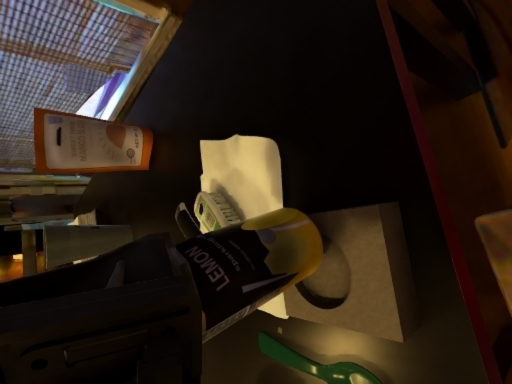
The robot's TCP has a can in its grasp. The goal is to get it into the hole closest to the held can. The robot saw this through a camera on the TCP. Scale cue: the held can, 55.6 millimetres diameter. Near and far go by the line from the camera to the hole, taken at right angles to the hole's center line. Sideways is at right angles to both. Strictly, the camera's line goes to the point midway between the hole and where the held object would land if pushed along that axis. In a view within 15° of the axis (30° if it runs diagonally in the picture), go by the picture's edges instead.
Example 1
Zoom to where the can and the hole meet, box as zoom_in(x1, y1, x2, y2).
zoom_in(90, 94, 380, 384)
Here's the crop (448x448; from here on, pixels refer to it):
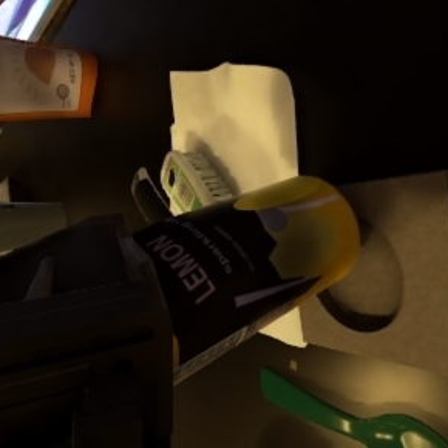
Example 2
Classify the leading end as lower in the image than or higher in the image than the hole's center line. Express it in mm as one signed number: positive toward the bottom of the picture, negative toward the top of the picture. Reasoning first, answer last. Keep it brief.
Leading end at [322, 223], hole at [350, 272]
Gap along the axis ≈ 4.5 mm
Pushed straight in, it lands at [328, 222]
Its miss has a component of 53.8 px toward the top of the picture
Scale that way ≈ 1.99 px/mm
Offset = 53.8 / 1.99 = 27.0 mm
Final answer: -27.0
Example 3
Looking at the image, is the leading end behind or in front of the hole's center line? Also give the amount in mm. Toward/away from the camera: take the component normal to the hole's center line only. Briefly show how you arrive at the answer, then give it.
Leading end at [322, 223], hole at [350, 272]
Gap along the axis ≈ 4.5 mm
Pushed straight in, it lands at [328, 222]
Its miss has a component of 6.8 px away from the viewer
Scale that way ≈ 1.46 px/mm
Offset = 6.8 / 1.46 = 4.7 mm
Final answer: Behind, 4.7 mm
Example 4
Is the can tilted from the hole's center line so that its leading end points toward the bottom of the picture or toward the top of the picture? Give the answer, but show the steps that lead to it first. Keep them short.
Leading end at [322, 223]
50 mm back along its center line: [253, 256]
If it were straight, that would be at [248, 239]
The difference has a component of 17.5 px toward the bottom of the picture
At about 2.28 px/mm, that's 17.5 / 2.28 = 7.7 mm
Its tail end leans asin(7.7 / 50) = 9° that way, so its leading end points toward the top of the picture
Final answer: Up
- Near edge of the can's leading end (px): [355, 212]
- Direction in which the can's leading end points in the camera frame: [0.72, -0.18, 0.67]
